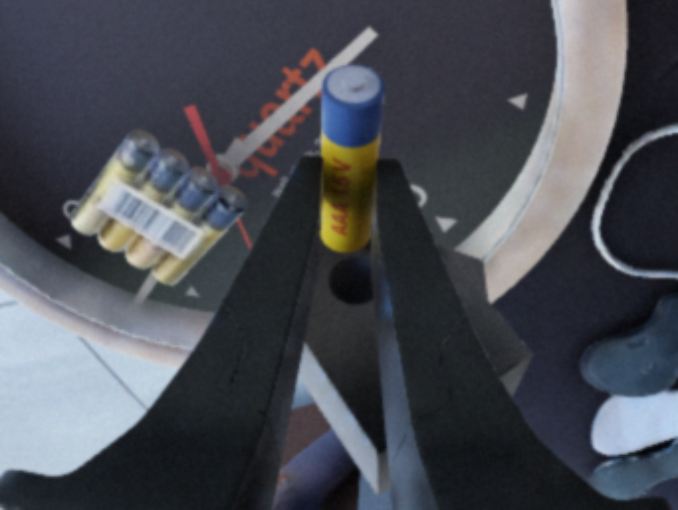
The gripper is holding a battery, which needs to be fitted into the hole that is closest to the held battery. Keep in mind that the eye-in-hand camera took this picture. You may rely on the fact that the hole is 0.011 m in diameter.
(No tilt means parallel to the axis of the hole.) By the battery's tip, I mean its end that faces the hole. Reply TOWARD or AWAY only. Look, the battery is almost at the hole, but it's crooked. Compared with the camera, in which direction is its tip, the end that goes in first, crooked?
TOWARD
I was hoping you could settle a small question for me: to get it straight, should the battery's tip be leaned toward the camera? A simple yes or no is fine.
No
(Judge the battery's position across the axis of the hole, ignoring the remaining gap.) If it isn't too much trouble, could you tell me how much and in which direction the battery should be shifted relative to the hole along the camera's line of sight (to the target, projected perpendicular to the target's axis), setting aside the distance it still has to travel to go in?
9.7 mm toward the camera
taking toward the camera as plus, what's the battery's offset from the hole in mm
-9.7 mm
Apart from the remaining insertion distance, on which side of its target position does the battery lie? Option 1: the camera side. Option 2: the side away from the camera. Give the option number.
2
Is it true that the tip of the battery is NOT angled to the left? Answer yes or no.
no
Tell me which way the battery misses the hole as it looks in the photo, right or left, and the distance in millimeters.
Left, 1.4 millimeters
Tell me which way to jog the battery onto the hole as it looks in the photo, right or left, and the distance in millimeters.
Right, 1.4 millimeters
